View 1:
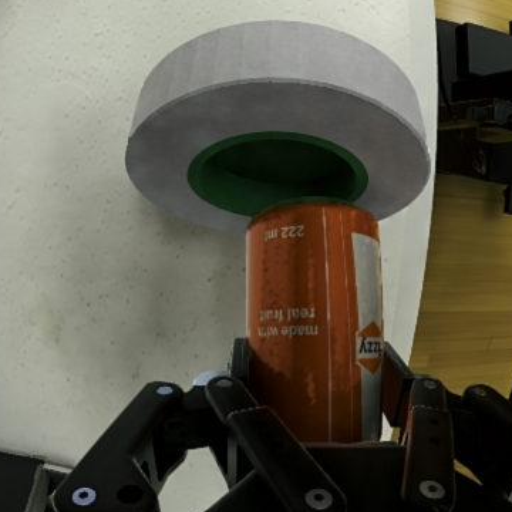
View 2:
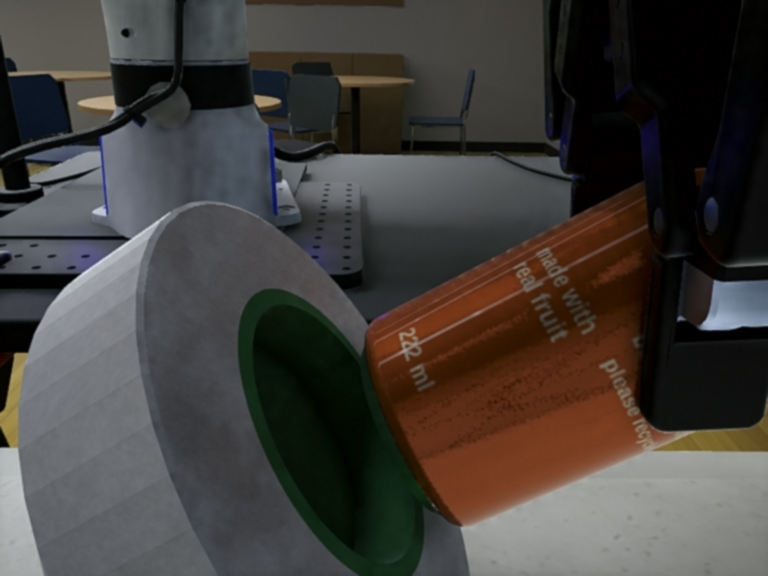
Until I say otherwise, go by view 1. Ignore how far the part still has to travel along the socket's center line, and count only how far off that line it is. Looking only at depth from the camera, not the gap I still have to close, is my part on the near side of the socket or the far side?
It's on the far side.
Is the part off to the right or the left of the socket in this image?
The right
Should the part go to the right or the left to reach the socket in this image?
The left
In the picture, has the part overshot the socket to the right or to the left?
It has overshot to the right.
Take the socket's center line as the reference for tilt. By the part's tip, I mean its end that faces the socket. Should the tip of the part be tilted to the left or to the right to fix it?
The tip should be tilted to the right.
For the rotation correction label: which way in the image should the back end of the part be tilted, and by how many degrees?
Left, 2°
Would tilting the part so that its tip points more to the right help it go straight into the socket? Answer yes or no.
yes
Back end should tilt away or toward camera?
toward
